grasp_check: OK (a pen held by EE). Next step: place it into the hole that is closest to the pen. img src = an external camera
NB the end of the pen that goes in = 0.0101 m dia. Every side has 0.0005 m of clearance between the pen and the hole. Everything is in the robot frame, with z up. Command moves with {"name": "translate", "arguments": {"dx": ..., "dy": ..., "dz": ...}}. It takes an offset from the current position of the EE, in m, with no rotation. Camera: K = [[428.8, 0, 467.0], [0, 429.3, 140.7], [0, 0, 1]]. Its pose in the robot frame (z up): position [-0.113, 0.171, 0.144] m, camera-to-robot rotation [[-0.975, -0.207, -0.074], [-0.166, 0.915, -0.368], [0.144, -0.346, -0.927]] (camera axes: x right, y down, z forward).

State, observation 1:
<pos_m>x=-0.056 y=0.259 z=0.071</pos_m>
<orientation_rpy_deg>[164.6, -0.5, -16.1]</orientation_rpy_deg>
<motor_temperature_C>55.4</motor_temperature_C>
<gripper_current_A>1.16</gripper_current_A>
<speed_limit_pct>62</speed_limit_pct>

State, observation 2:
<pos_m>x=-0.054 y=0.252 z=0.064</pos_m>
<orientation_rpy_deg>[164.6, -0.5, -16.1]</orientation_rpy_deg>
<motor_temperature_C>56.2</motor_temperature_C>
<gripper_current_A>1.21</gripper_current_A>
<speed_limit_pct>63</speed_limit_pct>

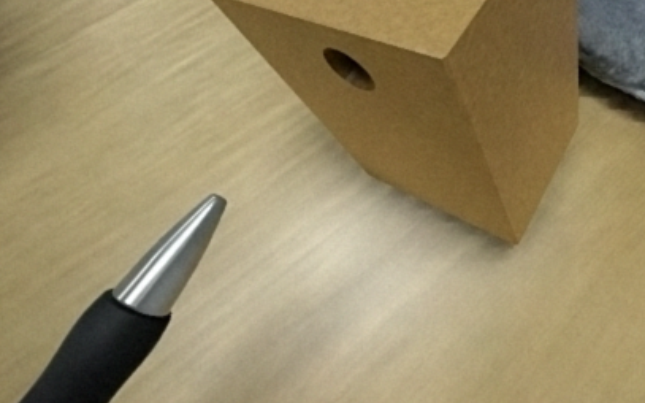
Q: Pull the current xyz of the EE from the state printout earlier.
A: x=-0.054 y=0.252 z=0.064
